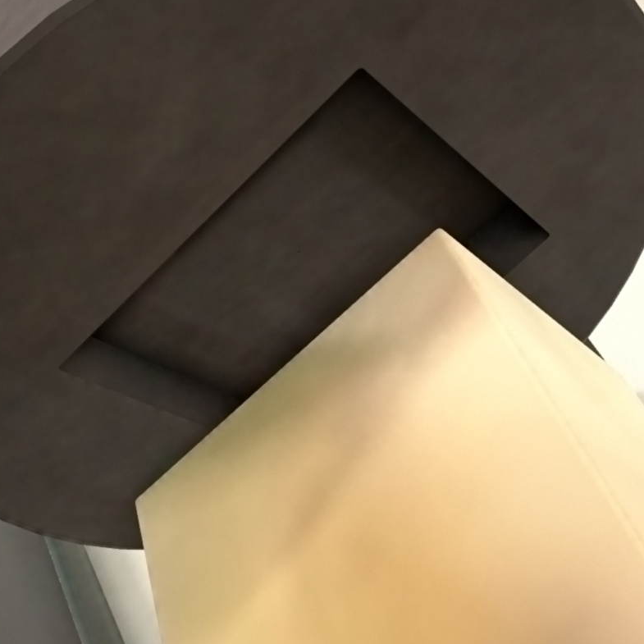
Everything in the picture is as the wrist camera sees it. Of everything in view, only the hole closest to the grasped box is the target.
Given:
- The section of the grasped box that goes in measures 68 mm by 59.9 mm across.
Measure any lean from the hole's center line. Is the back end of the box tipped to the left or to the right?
left

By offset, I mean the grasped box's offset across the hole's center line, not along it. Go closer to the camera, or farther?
Closer.

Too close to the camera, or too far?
Too far.

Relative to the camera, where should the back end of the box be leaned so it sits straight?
Away from the camera

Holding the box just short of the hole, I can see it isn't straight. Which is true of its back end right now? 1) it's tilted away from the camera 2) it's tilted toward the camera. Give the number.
2

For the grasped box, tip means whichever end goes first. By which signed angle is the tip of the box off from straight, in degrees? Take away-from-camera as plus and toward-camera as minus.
+4.3°
